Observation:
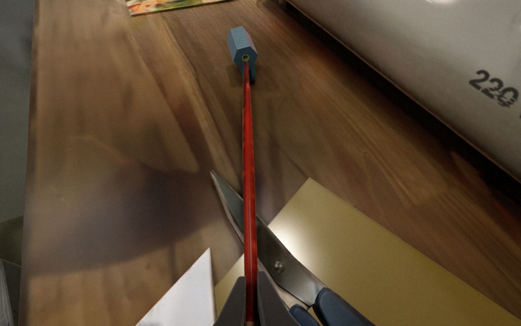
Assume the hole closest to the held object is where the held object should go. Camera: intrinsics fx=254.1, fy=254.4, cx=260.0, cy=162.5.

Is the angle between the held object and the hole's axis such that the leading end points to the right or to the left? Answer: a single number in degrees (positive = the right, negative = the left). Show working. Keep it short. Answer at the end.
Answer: Leading end at (245, 62)
50 mm back along its center line: (246, 104)
If it were straight, that would be at (260, 103)
The difference has a component of 14.2 px to the left
At about 1.44 px/mm, that's 14.2 / 1.44 = 9.9 mm
Its tail end leans asin(9.9 / 50) = 11° that way, so its leading end points to the right
So: 11
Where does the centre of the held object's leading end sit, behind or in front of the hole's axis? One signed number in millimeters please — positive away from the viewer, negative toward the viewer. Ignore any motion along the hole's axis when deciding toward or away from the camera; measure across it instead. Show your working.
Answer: Leading end at (245, 62), hole at (245, 58)
Gap along the axis ≈ 10.4 mm
Pushed straight in, it lands at (243, 55)
Its miss has a component of 3.4 px toward the viewer
Scale that way ≈ 1.08 px/mm
Offset = 3.4 / 1.08 = 3.1 mm
So: -3.1
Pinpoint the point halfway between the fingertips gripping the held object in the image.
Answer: (251, 285)
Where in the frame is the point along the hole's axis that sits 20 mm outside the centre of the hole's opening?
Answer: (250, 72)
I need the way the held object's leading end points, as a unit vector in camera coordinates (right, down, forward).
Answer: [-0.04, -0.82, 0.58]
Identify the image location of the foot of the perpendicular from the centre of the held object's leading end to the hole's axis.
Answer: (248, 65)
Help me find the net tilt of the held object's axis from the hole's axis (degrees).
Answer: 12 deg
